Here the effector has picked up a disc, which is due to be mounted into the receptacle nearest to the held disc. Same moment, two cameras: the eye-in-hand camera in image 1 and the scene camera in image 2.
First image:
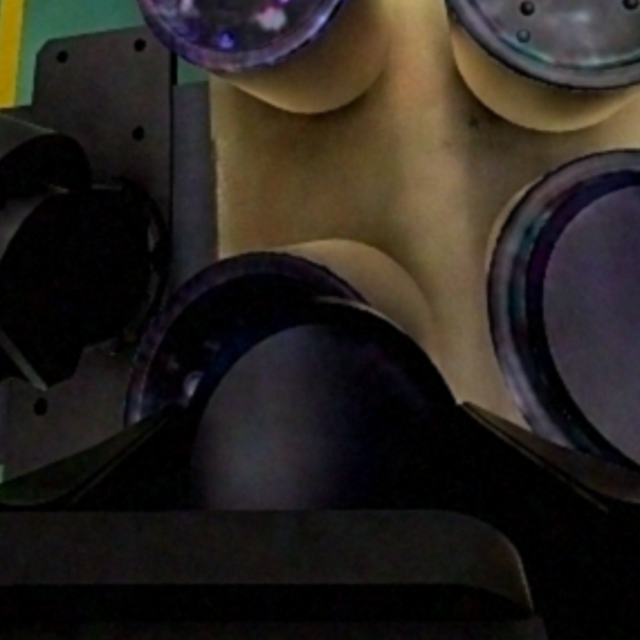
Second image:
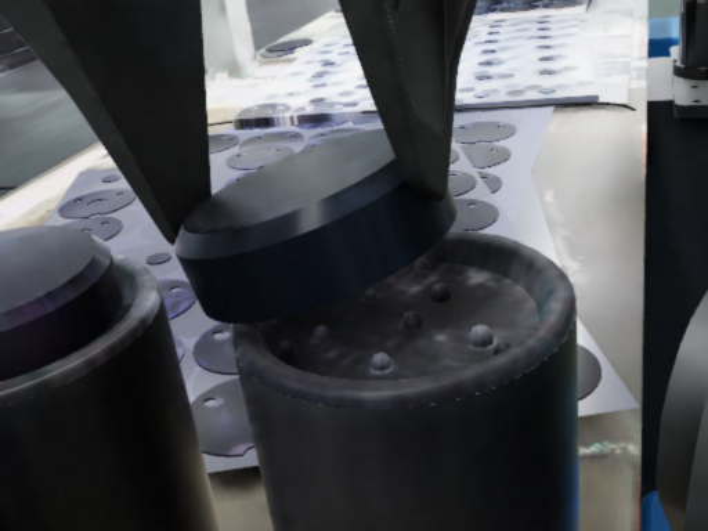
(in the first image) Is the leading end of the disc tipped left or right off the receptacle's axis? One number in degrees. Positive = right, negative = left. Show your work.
Leading end at [321, 449]
10 mm back along its center line: [322, 465]
If it were straight, that would be at [310, 466]
The difference has a component of 12.0 px right
At about 4.9 px/mm, that's 12.0 / 4.9 = 2.4 mm
Its tail end leans asin(2.4 / 10) = 14° that way, so its leading end points left
So: -14

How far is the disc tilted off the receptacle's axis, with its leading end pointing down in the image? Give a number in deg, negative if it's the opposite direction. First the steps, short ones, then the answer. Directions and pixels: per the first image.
Leading end at [321, 449]
10 mm back along its center line: [322, 465]
If it were straight, that would be at [310, 466]
The difference has a component of 1.2 px up in the image
At about 6.13 px/mm, that's 1.2 / 6.13 = 0.2 mm
Its tail end leans asin(0.2 / 10) = 1° that way, so its leading end points down in the image
So: 1

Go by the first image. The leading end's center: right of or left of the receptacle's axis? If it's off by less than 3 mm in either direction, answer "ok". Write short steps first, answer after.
Leading end at [321, 449], receptacle at [261, 423]
Gap along the axis ≈ 8.7 mm
Pushed straight in, it lands at [329, 437]
Its miss has a component of 67.9 px right
Scale that way ≈ 4.24 px/mm
Offset = 67.9 / 4.24 = 16.0 mm
So: right

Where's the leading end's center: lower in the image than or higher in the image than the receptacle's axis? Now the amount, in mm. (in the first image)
1.7 mm lower
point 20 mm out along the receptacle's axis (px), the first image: [232, 451]
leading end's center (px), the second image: [327, 252]
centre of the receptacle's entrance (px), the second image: [399, 296]
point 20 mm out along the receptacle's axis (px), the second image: [388, 208]
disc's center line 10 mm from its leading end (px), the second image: [310, 210]
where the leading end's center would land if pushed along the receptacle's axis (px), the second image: [333, 287]

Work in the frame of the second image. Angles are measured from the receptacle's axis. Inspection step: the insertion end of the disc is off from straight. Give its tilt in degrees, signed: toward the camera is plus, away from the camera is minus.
5°

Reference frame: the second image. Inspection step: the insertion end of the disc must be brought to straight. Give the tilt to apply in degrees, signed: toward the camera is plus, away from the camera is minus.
-5°
